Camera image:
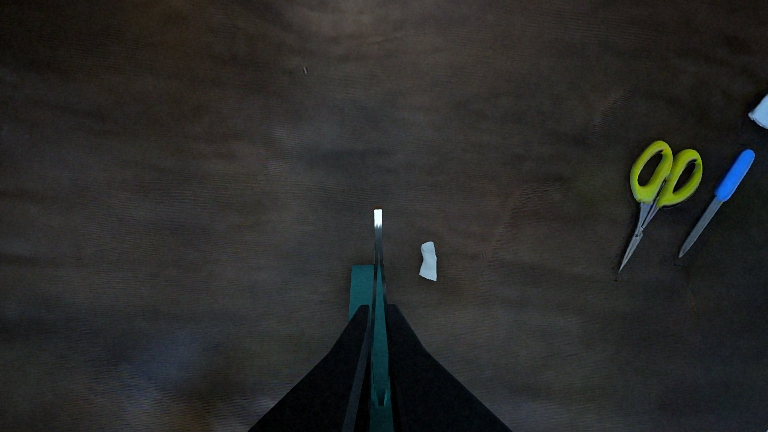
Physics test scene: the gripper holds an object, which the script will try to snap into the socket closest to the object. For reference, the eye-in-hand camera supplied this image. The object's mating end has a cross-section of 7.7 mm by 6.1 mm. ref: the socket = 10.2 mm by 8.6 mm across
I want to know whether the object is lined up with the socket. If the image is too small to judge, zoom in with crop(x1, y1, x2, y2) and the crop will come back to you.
crop(300, 292, 440, 432)
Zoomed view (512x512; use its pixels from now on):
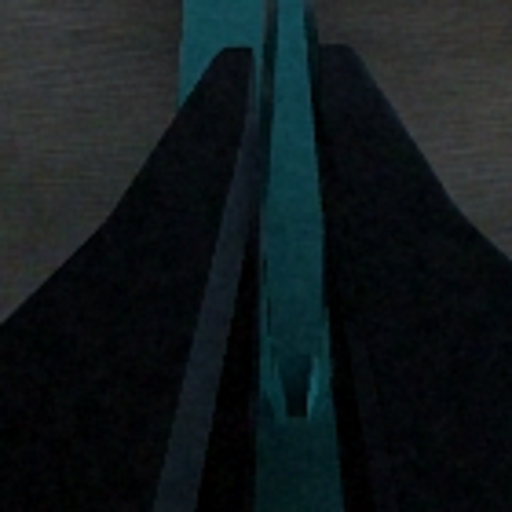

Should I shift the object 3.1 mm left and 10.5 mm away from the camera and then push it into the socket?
No. Swing the object's tail end 7° away from the camera, pivoting on its leading end. Then make that move, and guide it straight in.

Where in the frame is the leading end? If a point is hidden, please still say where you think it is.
(297, 412)

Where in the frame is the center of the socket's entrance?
(268, 385)

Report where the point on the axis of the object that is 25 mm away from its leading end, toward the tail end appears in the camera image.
(293, 238)

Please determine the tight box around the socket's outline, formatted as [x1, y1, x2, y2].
[223, 353, 315, 420]

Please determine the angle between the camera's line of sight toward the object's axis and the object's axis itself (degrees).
35

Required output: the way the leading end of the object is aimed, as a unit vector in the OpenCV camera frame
[0.01, 0.91, 0.42]

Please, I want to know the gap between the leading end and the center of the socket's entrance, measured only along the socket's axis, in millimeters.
7.5

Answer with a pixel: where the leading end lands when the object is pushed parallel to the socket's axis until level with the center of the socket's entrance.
(297, 467)

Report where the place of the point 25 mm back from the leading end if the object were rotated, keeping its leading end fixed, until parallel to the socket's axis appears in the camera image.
(295, 216)

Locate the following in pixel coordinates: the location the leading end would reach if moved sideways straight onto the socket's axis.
(267, 334)
